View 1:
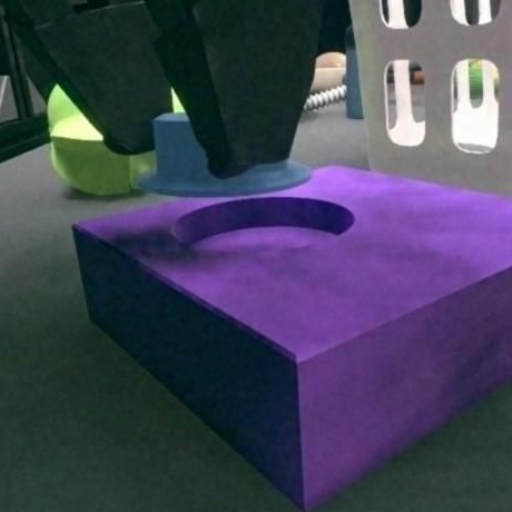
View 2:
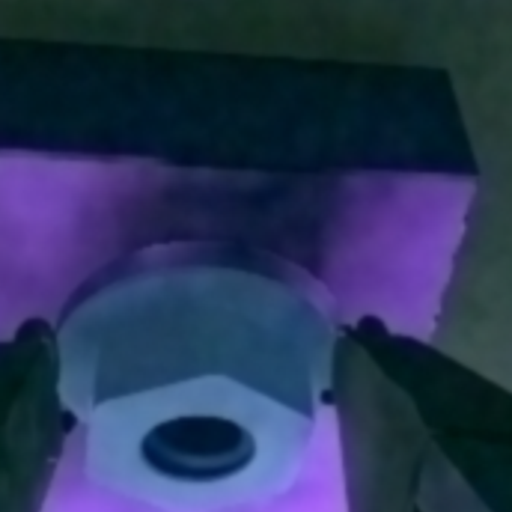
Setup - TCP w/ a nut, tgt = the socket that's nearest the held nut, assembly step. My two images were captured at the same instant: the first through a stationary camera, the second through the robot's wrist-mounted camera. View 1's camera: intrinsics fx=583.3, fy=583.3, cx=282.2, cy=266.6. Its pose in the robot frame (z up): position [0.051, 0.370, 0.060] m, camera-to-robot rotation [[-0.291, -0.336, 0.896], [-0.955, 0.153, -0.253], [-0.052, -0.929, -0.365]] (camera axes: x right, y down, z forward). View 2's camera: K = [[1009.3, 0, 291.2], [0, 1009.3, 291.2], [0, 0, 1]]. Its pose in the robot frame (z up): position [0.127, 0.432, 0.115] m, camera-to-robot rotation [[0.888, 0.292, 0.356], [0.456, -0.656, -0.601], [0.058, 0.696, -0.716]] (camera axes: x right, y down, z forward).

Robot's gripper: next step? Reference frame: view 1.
Shift the nut 6.9 mm right and 5.6 mm farther from the camera. Then guide it straight in.
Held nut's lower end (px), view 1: (225,180)
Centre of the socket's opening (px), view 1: (262,220)
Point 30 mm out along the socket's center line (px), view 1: (252,71)
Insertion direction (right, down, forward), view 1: [0.05, 0.93, 0.37]
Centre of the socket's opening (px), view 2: (202,349)
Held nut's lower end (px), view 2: (198,363)
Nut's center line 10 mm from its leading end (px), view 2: (198,432)
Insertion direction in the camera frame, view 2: [-0.06, -0.70, 0.72]
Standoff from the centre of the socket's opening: 10.5 mm
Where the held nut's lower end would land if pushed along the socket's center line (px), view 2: (198,302)
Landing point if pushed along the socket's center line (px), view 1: (230,231)
